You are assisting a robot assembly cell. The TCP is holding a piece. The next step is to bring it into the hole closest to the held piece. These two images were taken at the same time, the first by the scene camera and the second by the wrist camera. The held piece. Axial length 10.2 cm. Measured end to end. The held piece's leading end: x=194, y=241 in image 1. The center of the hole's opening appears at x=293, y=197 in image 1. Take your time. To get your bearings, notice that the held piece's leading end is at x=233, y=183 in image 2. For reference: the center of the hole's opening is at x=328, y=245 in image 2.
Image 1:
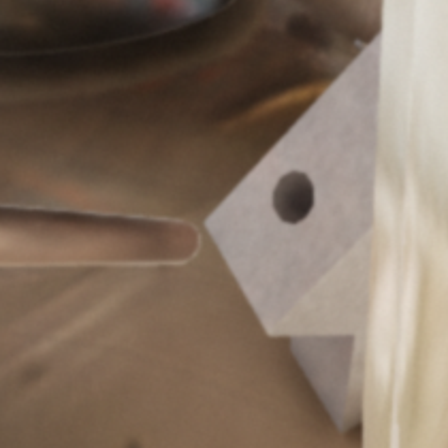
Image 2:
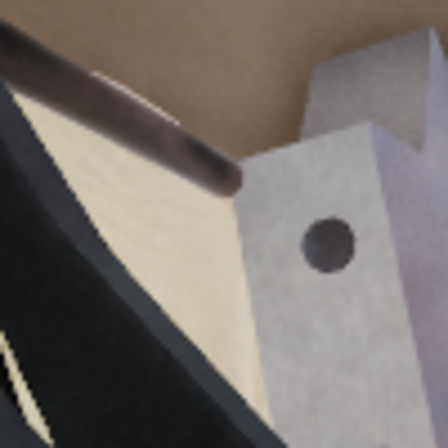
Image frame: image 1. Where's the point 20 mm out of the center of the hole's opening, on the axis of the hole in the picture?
x=186, y=170
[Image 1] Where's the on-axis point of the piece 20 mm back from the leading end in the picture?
x=34, y=242
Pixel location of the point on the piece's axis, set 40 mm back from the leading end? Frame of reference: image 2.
x=44, y=84
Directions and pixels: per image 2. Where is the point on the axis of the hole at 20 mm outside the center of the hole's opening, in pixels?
x=264, y=216
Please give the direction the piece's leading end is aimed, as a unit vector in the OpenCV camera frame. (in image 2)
[0.47, 0.41, 0.78]
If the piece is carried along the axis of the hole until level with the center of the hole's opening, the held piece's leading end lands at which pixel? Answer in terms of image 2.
x=285, y=207
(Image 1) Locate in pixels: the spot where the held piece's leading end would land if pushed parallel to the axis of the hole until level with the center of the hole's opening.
x=280, y=253
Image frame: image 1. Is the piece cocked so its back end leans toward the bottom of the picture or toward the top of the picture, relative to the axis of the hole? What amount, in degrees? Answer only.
Down, 5.8°
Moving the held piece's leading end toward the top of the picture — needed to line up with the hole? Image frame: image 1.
Yes
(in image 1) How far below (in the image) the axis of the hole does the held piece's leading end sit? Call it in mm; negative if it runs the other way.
7.6
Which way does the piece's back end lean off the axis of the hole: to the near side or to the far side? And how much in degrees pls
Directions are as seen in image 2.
Far side, 5.7°
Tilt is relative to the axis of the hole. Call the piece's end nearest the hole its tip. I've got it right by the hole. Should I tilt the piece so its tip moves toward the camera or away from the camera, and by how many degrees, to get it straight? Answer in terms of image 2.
Tip away from the camera, 5.7°
